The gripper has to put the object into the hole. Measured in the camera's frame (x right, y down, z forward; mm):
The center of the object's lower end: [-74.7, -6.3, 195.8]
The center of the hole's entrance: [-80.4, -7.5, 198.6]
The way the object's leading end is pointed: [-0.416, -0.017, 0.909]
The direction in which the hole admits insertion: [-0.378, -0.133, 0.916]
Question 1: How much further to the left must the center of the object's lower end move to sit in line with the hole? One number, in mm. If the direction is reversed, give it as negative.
+4

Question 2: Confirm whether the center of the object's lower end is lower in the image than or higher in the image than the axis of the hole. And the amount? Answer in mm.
lower, 1 mm

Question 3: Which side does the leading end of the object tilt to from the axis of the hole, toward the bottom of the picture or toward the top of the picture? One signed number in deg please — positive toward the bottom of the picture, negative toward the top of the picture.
+7

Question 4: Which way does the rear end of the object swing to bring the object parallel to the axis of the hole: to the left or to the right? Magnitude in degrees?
left, 3 deg
